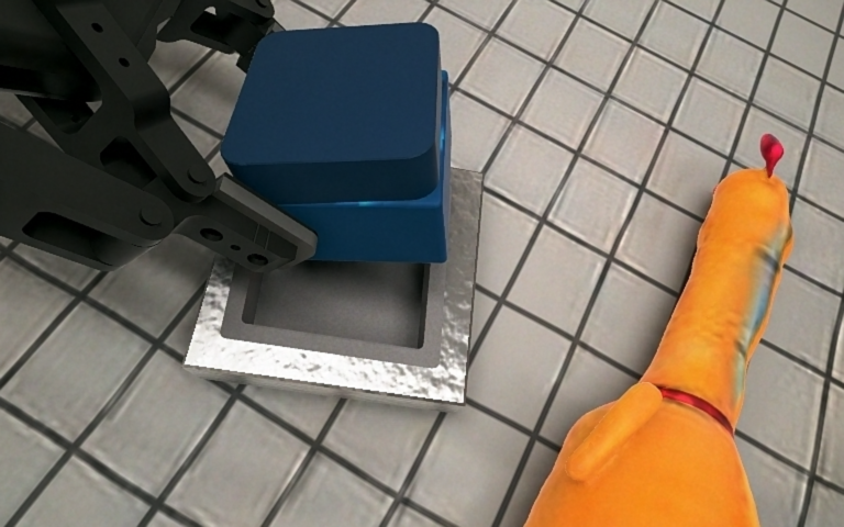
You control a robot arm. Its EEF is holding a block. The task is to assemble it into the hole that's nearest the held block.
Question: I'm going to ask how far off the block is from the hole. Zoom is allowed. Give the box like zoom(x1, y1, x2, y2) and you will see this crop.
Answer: zoom(130, 0, 570, 440)
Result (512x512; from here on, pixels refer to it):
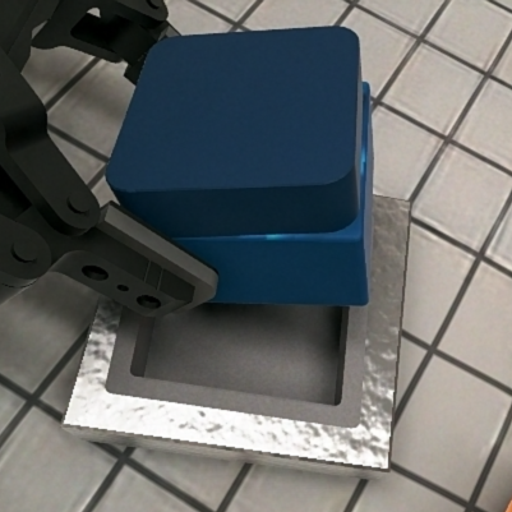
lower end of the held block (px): [273, 223]
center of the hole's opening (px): [250, 292]
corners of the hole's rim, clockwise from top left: [169, 190], [361, 223], [339, 406], [119, 373]
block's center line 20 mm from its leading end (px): [261, 179]
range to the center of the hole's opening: 20.6 cm
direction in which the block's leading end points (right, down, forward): [0.09, 0.55, 0.83]
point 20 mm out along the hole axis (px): [249, 267]
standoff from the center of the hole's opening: 15.5 mm
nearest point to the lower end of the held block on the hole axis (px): [249, 273]
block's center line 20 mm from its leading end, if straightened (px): [275, 190]
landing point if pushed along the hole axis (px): [272, 244]
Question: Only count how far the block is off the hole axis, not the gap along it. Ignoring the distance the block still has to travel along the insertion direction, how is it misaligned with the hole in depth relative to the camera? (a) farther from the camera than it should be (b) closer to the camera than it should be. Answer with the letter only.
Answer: a
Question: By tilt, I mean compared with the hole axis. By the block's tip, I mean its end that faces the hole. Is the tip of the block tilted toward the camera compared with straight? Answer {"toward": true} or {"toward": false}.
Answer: {"toward": true}
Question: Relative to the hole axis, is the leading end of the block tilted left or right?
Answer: right
